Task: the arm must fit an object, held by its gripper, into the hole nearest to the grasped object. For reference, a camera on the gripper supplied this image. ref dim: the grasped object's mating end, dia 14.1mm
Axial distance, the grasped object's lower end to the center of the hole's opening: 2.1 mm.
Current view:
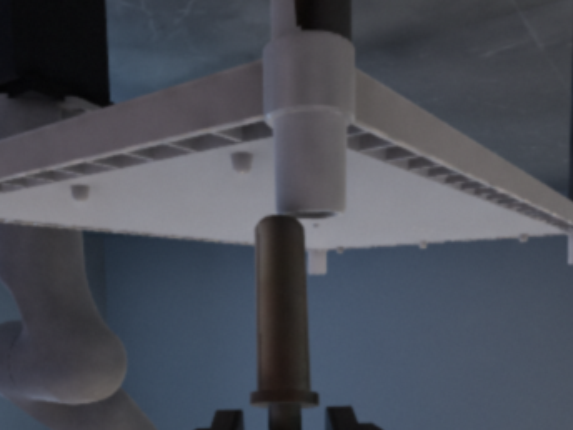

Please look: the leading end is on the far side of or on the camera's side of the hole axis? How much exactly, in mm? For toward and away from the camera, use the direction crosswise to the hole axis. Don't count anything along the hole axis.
Hard to tell from this view: probably between 7.0 mm to the camera's side and 8.0 mm to the far side. I'd look again from closer, or from another side.

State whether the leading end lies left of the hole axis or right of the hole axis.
left

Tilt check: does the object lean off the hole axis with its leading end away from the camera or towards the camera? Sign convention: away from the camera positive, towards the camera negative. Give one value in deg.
13

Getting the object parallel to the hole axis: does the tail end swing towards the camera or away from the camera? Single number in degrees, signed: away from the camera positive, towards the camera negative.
13
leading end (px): (279, 220)
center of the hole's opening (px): (311, 214)
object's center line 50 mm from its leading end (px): (278, 401)
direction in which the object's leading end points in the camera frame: [0.00, -0.99, 0.13]
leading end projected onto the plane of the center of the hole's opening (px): (279, 212)
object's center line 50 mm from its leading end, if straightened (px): (282, 398)
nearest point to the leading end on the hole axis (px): (311, 222)
